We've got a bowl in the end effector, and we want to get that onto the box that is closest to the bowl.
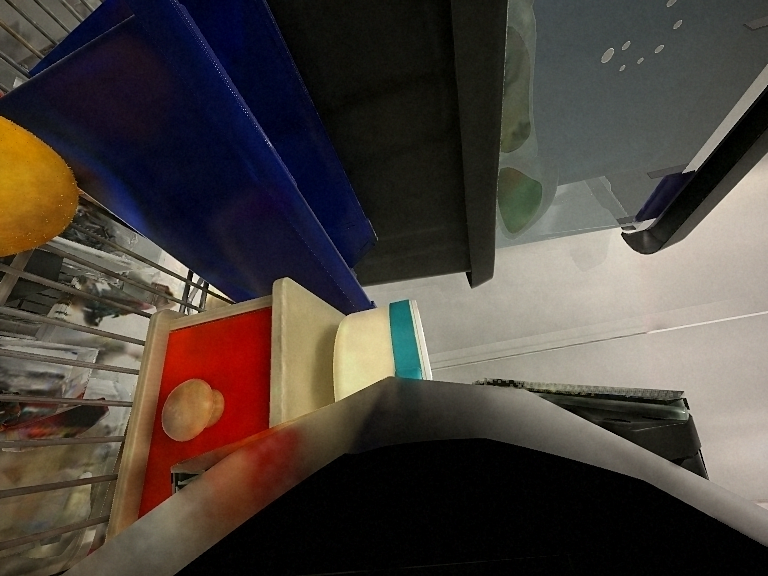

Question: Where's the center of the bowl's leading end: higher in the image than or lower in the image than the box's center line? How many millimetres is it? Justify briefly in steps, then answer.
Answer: Leading end at [353, 390], box at [338, 395]
Gap along the axis ≈ 13.3 mm
Pushed straight on, it lands at [338, 393]
Its miss has a component of 2.0 px up in the image
Scale that way ≈ 1.33 px/mm
Offset = 2.0 / 1.33 = 1.5 mm
Answer: 1.5 mm higher
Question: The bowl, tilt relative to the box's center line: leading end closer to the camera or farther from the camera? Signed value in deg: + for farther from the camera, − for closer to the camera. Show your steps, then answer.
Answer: If it were straight, the bowl would be seen about 69° from end-on
It's seen about 77° from end-on
Its tail end leans 77 - 69 = 8° farther from the camera, so its leading end points closer to the camera
Answer: -8
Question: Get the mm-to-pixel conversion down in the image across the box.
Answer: 1.3
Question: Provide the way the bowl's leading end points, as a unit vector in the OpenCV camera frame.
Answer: [-0.98, 0.18, 0.07]
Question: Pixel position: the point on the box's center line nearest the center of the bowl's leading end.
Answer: [354, 392]
